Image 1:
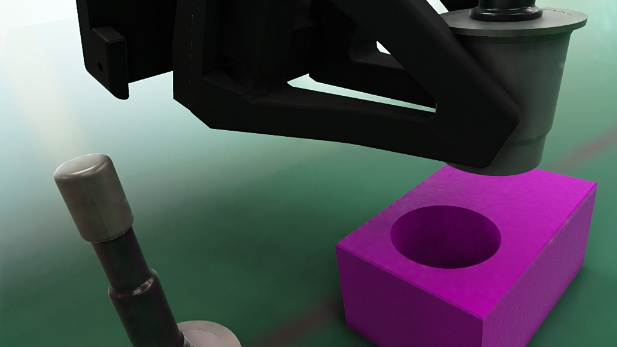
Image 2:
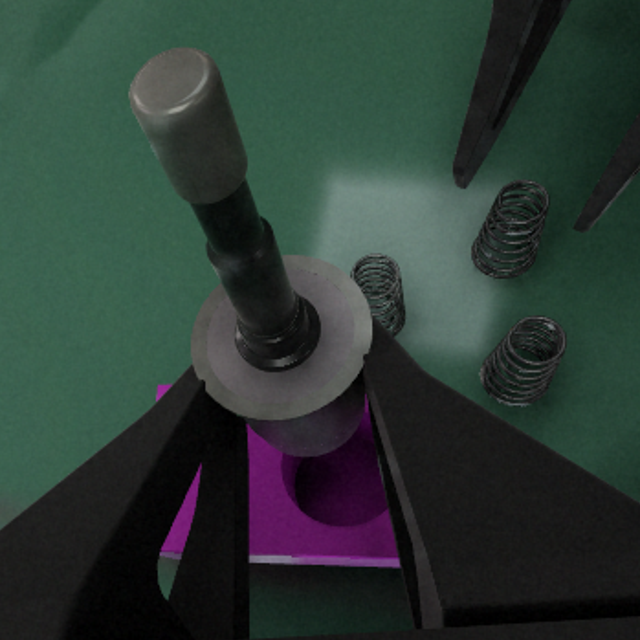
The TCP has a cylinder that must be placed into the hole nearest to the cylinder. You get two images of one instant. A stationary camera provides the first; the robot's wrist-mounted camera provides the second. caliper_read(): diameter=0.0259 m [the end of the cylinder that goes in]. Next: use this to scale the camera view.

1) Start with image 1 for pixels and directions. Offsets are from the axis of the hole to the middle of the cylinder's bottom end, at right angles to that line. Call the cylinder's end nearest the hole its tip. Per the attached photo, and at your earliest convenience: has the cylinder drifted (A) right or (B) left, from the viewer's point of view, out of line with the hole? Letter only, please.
A

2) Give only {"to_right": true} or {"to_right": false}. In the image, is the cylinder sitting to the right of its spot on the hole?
{"to_right": true}

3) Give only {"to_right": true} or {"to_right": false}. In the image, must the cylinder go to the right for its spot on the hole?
{"to_right": false}

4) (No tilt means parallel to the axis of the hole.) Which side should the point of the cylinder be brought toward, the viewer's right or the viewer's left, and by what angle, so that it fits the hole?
The viewer's right, 4.0°
